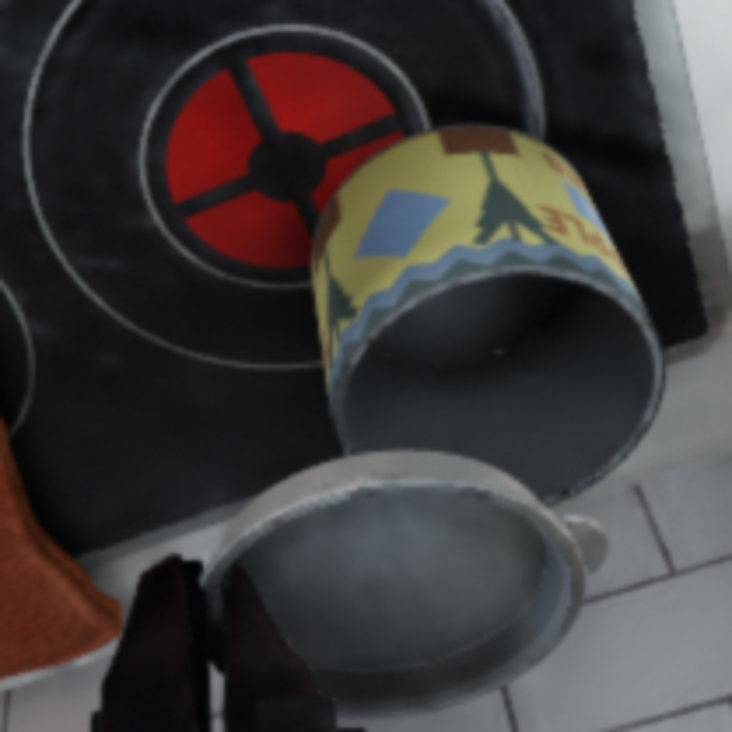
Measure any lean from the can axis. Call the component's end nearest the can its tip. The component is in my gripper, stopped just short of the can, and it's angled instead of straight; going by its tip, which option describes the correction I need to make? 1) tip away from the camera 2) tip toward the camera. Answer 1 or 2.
1
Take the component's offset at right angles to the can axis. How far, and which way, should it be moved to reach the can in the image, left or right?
26.6 mm right
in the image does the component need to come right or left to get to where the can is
right
